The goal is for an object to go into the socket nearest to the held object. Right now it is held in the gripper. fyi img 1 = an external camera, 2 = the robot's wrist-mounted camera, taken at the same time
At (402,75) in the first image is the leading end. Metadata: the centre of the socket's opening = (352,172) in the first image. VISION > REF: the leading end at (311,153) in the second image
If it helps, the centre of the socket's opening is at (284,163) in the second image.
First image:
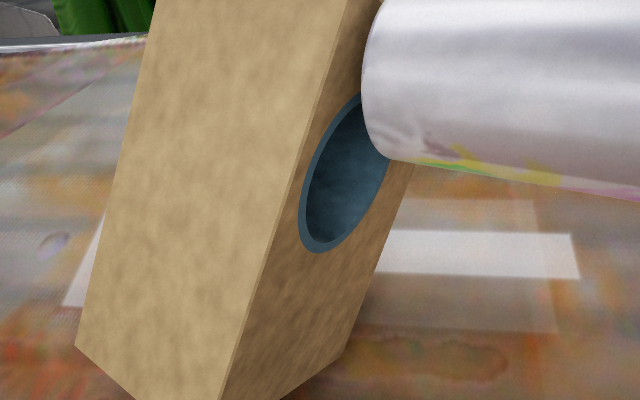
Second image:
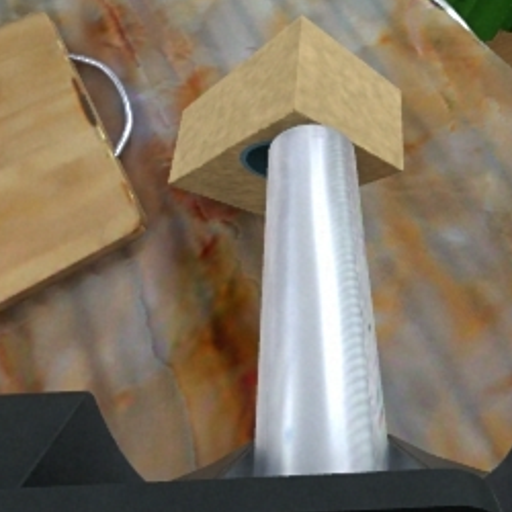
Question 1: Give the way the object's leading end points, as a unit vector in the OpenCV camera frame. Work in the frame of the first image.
[-0.81, -0.20, 0.55]

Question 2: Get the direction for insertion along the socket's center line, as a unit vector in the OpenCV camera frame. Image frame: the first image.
[-0.81, -0.39, 0.44]

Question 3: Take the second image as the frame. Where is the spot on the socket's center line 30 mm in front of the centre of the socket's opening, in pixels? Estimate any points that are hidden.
(280,215)

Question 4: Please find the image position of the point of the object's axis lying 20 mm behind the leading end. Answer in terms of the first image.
(484,80)

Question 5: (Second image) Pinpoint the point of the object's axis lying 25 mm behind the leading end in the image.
(313,195)

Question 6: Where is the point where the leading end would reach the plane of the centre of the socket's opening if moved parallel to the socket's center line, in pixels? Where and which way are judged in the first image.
(379,67)

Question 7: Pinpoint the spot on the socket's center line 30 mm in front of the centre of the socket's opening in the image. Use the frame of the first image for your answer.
(455,217)

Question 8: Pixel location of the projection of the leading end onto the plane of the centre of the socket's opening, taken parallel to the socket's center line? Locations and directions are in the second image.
(312,141)

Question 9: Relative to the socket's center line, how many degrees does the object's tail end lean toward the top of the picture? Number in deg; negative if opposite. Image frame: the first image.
11

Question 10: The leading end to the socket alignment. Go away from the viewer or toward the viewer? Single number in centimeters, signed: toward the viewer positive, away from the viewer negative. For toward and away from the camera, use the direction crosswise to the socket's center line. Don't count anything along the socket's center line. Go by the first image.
-0.76

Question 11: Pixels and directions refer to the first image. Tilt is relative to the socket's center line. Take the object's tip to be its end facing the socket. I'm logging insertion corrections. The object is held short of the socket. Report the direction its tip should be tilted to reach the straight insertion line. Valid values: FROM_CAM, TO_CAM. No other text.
TO_CAM

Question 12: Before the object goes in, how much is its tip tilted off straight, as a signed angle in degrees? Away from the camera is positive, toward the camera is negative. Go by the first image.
+6°

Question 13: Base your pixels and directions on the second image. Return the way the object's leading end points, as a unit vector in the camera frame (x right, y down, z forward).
[-0.04, -0.81, 0.58]
